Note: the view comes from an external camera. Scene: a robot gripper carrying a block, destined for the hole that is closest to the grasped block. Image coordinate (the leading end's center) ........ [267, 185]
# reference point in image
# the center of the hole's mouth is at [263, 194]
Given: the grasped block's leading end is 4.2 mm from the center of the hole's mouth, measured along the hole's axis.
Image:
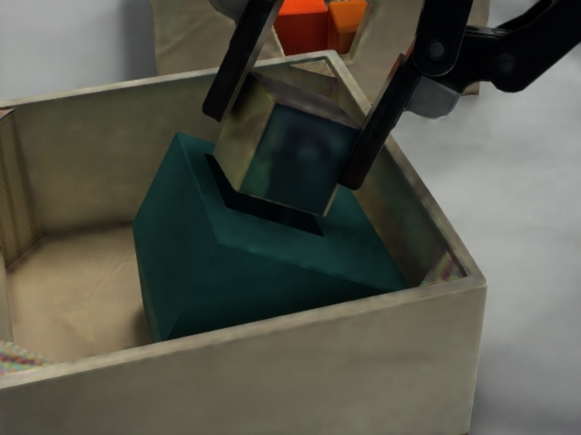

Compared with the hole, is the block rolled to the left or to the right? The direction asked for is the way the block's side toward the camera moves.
Left

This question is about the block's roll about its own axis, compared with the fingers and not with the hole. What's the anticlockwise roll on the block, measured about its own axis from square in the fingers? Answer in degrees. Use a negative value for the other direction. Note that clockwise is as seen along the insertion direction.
25

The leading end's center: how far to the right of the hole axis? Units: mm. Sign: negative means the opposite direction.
-0.1

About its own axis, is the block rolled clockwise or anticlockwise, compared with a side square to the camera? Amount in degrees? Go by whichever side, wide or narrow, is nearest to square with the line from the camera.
Anticlockwise, 23°

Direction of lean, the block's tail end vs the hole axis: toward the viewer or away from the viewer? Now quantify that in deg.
Away, 6°

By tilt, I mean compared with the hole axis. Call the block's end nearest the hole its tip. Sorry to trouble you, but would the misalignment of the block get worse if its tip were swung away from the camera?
No

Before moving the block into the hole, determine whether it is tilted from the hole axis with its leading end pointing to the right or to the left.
Right

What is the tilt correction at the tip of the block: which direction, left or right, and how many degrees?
Left, 5°

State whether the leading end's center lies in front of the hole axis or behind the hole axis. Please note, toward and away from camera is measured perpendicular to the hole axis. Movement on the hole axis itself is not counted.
In front

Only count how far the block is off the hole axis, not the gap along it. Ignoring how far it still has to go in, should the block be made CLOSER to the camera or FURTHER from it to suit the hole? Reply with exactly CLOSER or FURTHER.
FURTHER

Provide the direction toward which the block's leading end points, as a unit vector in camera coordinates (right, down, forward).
[-0.39, 0.88, 0.29]

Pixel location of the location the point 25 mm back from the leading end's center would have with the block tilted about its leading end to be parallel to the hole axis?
[306, 112]

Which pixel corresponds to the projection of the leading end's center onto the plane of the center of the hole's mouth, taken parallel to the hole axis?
[260, 197]
